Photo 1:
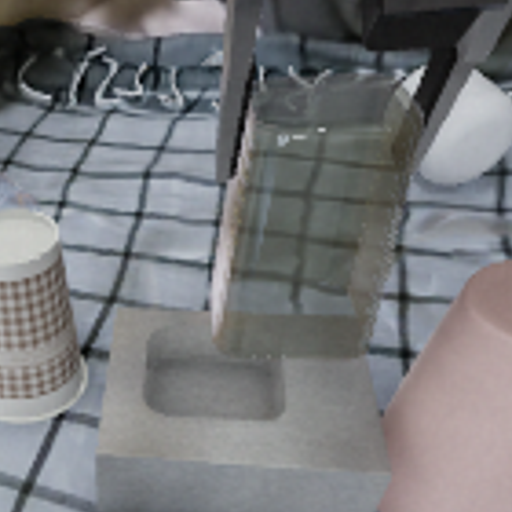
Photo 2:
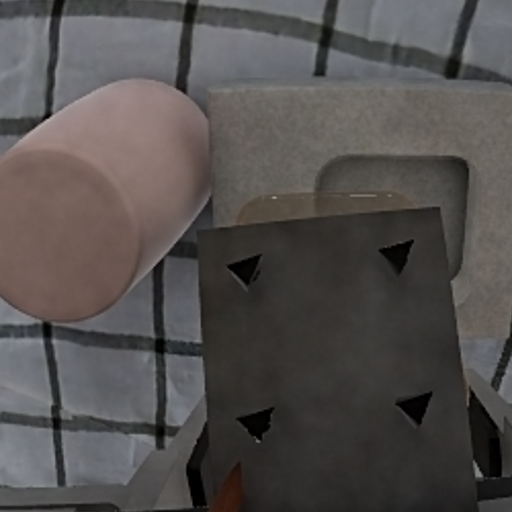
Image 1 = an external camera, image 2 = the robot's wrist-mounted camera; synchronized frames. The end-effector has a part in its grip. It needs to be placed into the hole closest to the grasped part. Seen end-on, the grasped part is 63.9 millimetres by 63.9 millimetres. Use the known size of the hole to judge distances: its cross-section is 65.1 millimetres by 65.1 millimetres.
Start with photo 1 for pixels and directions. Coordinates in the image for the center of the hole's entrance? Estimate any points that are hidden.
(213, 370)
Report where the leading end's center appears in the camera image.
(284, 317)
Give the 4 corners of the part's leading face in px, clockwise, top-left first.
(209, 281), (347, 281), (375, 361), (213, 358)
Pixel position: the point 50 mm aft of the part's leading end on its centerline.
(306, 210)
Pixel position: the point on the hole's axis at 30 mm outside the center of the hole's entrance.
(221, 320)
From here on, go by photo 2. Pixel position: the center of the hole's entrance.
(397, 235)
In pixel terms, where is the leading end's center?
(328, 276)
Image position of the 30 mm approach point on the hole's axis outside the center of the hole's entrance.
(408, 263)
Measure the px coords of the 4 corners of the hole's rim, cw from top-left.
(313, 154), (484, 156), (471, 309), (315, 311)
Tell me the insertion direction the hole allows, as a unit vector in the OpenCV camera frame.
[-0.06, -0.46, 0.88]
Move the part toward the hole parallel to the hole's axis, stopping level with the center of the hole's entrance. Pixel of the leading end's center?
(327, 248)
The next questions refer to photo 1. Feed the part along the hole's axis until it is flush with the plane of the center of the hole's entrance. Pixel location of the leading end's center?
(272, 366)
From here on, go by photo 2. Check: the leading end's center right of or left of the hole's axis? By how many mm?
Left, 28.1 mm
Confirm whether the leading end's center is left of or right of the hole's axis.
Left
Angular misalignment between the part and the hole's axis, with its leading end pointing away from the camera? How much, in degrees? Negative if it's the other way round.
-5
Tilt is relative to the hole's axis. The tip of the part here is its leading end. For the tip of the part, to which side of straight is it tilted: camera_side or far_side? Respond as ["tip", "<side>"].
["tip", "camera_side"]
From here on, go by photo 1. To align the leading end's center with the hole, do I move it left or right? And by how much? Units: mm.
Left, 26.5 mm
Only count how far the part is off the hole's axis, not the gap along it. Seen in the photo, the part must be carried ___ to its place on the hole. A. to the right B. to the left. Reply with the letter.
B
